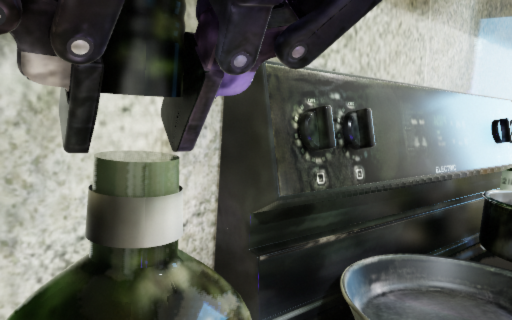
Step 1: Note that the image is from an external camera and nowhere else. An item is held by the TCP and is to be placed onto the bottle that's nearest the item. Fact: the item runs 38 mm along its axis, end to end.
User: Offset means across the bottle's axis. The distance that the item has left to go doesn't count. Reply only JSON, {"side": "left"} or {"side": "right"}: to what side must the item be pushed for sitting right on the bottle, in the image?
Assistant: {"side": "right"}
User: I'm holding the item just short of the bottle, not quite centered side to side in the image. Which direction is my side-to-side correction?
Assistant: Rightward.
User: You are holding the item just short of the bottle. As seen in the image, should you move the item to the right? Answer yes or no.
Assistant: Yes
